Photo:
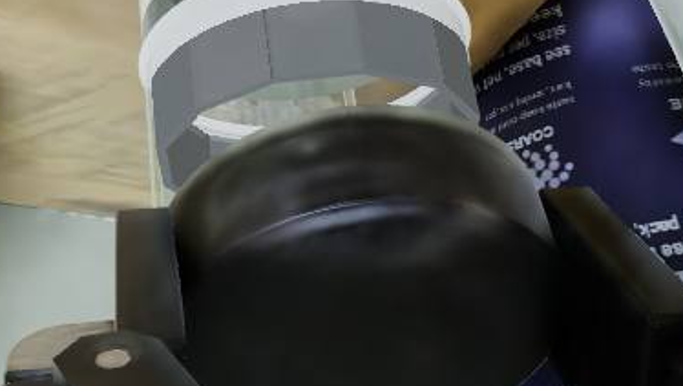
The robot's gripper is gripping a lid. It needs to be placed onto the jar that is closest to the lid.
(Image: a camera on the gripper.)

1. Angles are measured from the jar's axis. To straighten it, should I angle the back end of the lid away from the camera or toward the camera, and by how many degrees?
Away from the camera, 18 degrees
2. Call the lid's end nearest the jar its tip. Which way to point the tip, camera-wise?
Toward the camera.
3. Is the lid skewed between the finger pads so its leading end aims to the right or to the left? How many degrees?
0 degrees
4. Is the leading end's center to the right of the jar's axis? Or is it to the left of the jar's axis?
right
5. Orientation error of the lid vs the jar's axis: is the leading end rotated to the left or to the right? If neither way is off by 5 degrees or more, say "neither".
neither
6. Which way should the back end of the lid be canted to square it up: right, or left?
It should be canted left.
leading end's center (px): (347, 242)
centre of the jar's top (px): (316, 152)
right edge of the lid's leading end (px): (539, 210)
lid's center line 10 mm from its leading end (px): (359, 300)
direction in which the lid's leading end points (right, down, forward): [-0.05, -0.68, 0.73]
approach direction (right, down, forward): [-0.06, -0.87, 0.48]
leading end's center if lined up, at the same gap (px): (329, 243)
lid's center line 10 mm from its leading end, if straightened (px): (357, 312)
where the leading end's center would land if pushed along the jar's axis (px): (333, 151)
